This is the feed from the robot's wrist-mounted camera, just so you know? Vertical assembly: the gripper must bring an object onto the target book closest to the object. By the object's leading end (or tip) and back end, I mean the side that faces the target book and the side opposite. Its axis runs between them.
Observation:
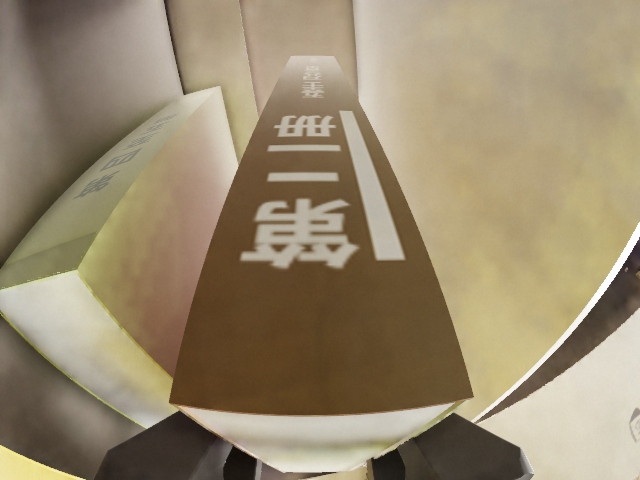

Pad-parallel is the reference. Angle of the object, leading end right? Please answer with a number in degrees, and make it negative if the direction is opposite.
-89
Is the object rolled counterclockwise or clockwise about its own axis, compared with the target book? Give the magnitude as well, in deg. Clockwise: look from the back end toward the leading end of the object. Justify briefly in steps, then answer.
Across its leading end, its midline runs from x=271, y=89 to x=288, y=296
Matched to the target book, that would run from x=273, y=86 to x=288, y=303
So it's rolled about 6° counterclockwise
Final answer: counterclockwise, 6°
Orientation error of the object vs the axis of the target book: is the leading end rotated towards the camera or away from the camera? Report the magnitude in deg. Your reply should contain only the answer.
away, 5°
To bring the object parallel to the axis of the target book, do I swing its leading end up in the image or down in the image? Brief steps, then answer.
Leading end at x=280, y=219
30 mm back along its center line: x=329, y=218
If it were straight, that would be at x=328, y=209
The difference has a component of 9.1 px down in the image
At about 1.63 px/mm, that's 9.1 / 1.63 = 5.6 mm
Its back end leans asin(5.6 / 30) = 11° that way, so its leading end points up in the image
Final answer: down
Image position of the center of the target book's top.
x=229, y=226
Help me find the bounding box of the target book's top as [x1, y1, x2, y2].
[76, 84, 275, 462]
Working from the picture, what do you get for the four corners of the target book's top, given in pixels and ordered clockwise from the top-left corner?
x=220, y=84, x=253, y=220, x=275, y=462, x=76, y=267
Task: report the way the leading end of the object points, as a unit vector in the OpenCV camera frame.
[-1.00, 0.01, -0.03]
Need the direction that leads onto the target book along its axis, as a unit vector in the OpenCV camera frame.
[-0.97, 0.20, -0.10]
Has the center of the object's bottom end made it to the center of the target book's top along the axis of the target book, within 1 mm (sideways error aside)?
no
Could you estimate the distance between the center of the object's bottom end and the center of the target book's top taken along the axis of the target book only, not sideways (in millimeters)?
36.8 mm
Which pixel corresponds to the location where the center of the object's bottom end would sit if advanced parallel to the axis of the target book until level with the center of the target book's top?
x=222, y=231
